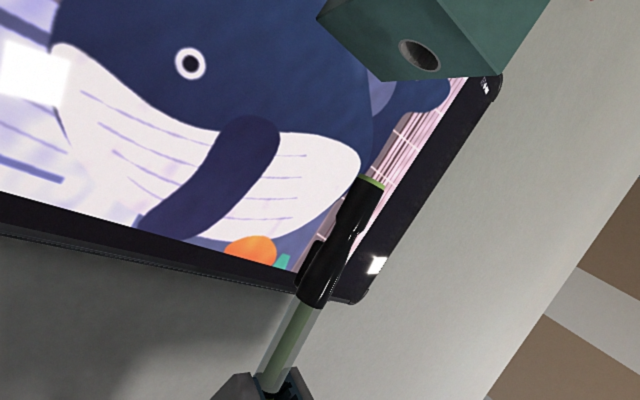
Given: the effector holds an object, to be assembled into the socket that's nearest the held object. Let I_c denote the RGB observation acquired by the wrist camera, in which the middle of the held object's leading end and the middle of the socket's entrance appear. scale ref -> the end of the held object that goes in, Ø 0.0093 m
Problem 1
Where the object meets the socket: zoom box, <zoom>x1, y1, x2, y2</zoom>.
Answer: <zoom>190, 0, 550, 360</zoom>
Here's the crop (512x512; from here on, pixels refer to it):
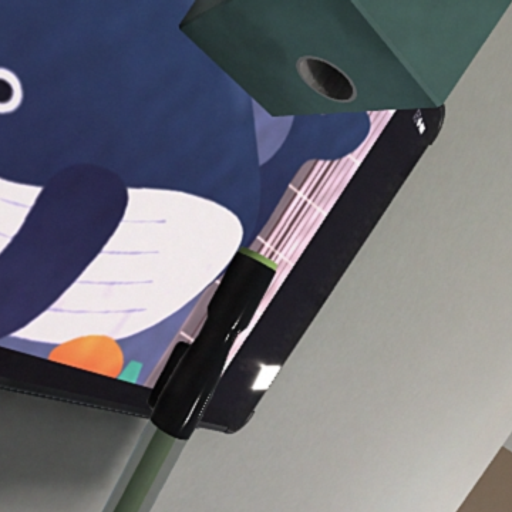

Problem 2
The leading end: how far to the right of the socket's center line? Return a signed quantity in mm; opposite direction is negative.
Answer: 8.4

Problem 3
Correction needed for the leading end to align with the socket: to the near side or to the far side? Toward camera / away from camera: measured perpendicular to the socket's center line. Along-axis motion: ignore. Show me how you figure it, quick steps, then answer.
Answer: Leading end at [259, 255], socket at [325, 80]
Gap along the axis ≈ 34.6 mm
Pushed straight in, it lands at [353, 114]
Its miss has a component of 14.3 px to the far side
Scale that way ≈ 2.28 px/mm
Offset = 14.3 / 2.28 = 6.3 mm
=> near side

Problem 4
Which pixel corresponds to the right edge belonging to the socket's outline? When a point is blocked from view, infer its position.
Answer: [351, 96]

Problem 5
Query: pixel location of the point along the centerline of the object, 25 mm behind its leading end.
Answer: [203, 362]

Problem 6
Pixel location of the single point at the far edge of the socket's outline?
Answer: [319, 92]

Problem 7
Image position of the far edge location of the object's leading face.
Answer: [257, 256]

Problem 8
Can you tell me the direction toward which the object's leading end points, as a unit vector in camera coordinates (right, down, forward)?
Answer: [0.46, -0.89, -0.03]

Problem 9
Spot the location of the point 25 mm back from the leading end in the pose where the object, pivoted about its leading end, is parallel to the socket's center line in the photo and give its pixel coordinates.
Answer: [192, 356]
